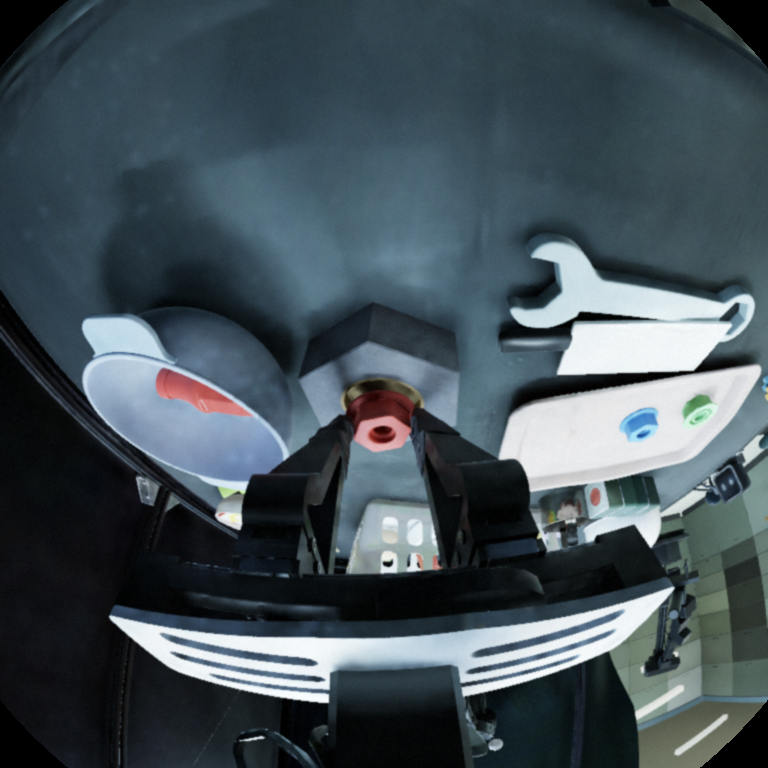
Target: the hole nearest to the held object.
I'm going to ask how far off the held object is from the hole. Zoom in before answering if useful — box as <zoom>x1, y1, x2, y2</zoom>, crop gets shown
<zoom>320, 310, 460, 450</zoom>
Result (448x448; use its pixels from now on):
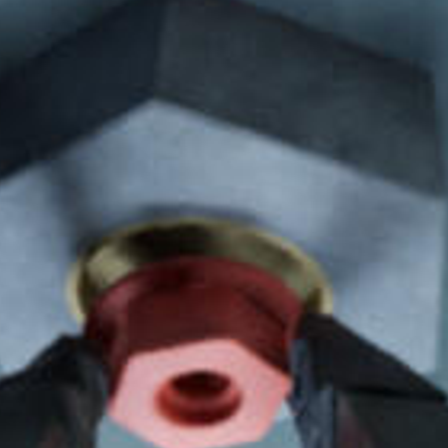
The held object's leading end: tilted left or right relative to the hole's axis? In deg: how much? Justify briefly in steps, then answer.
Leading end at (195, 335)
10 mm back along its center line: (198, 385)
If it were straight, that would be at (190, 392)
The difference has a component of 7.1 px right
At about 6.83 px/mm, that's 7.1 / 6.83 = 1.0 mm
Its tail end leans asin(1.0 / 10) = 6° that way, so its leading end points left
So: Left, 6 degrees
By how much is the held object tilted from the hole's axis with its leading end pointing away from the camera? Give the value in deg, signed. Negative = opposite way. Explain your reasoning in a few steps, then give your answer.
Leading end at (195, 335)
10 mm back along its center line: (198, 385)
If it were straight, that would be at (190, 392)
The difference has a component of 5.6 px closer to the camera
At about 3.51 px/mm, that's 5.6 / 3.51 = 1.6 mm
Its tail end leans asin(1.6 / 10) = 9° that way, so its leading end points farther from the camera
So: 9
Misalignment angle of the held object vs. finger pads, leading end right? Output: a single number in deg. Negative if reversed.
-1
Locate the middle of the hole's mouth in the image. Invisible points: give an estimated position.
(199, 303)
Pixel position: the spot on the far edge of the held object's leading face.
(191, 407)
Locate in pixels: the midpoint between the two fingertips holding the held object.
(195, 355)
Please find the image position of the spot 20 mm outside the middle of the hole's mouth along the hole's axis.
(190, 415)
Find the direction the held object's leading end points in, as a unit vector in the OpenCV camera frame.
[-0.05, -0.67, 0.74]
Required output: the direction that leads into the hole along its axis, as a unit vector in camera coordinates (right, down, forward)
[0.06, -0.78, 0.63]
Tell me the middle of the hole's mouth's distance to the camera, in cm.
17.0 cm
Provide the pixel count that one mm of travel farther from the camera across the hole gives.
3.7
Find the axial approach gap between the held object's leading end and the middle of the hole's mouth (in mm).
5.8 mm
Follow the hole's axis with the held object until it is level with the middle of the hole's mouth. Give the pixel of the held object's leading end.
(197, 304)
